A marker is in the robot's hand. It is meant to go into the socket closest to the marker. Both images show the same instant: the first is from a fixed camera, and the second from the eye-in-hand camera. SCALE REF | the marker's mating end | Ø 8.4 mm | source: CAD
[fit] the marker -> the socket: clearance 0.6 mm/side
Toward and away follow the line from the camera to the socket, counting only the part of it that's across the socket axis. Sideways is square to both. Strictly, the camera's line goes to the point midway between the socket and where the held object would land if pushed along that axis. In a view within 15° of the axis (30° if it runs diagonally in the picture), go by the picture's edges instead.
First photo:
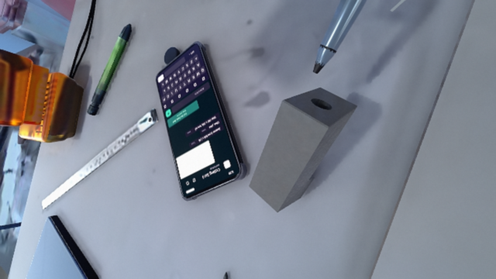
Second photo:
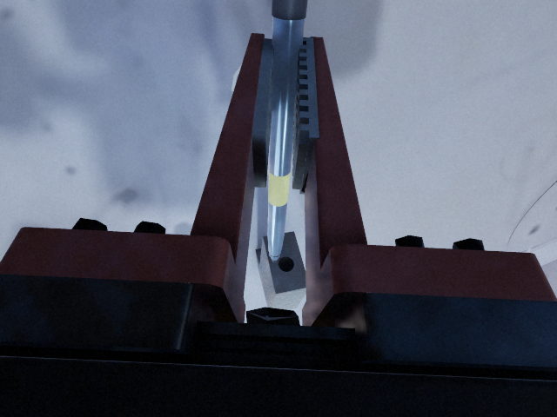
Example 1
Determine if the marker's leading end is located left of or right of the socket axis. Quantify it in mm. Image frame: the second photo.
7.2 mm left
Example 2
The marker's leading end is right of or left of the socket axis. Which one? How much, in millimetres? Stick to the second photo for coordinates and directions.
7.2 mm left
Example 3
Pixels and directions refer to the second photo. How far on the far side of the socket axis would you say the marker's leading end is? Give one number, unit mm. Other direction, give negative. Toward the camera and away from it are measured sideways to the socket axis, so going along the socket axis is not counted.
-4.6
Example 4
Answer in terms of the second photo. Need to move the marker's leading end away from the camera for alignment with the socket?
Yes
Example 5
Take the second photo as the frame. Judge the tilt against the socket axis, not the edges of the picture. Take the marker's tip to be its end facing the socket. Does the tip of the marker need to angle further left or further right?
Further left
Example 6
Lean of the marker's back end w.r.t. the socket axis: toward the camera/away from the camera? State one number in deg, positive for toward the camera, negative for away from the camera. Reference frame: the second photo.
-10
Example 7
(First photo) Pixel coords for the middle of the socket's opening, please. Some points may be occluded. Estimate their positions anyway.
[321, 103]
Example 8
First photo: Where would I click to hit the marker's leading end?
[315, 72]
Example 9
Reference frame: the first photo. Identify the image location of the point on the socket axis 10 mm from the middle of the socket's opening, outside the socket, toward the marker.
[332, 82]
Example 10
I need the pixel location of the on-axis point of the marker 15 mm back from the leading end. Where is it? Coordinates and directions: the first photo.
[334, 35]
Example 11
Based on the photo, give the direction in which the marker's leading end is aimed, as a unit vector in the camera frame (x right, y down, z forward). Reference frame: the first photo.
[-0.36, 0.82, 0.45]
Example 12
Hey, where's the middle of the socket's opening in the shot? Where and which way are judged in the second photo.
[286, 264]
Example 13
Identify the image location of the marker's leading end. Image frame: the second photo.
[274, 261]
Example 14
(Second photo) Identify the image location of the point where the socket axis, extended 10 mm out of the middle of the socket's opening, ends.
[288, 258]
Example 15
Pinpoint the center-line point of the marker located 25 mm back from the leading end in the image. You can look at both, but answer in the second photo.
[275, 235]
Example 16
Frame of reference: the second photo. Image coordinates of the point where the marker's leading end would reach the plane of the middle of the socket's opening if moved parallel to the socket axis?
[272, 267]
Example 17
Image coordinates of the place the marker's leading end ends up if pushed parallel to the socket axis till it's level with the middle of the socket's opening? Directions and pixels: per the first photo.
[304, 95]
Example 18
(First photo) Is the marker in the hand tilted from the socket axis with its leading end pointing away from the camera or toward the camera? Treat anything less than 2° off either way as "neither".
Toward
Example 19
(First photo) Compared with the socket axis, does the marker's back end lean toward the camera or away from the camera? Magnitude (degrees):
11° away
